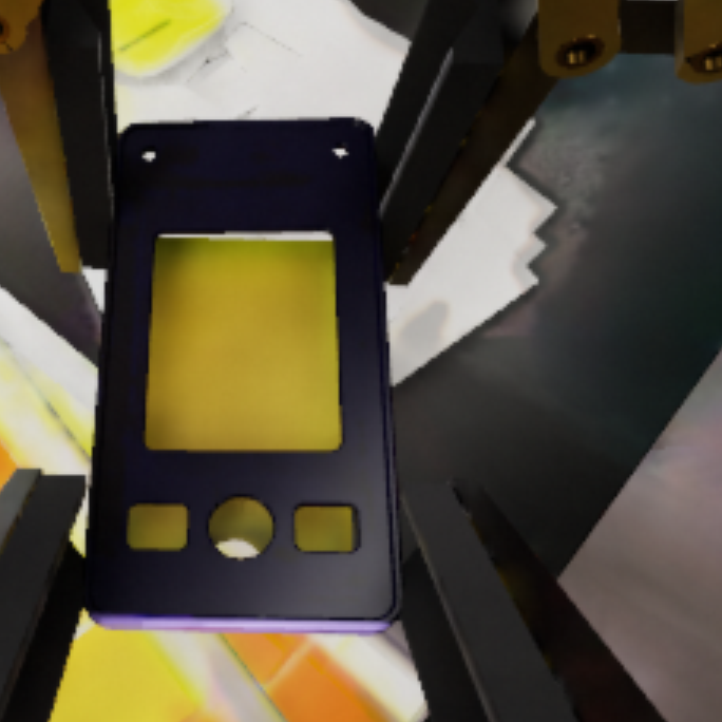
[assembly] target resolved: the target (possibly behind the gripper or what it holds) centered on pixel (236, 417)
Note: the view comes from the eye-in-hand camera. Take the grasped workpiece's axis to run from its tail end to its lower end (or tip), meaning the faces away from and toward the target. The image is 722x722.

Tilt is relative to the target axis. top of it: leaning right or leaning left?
left
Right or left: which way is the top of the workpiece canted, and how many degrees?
Left, 5.6 degrees
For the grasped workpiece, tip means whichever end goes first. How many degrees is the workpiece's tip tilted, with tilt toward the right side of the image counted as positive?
5.6°
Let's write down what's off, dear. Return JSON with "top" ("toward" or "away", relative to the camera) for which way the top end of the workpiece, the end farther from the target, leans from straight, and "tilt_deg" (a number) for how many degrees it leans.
{"top": "away", "tilt_deg": 4.3}
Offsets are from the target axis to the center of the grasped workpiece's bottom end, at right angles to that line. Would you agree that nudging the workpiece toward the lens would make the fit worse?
No
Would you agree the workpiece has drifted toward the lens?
No
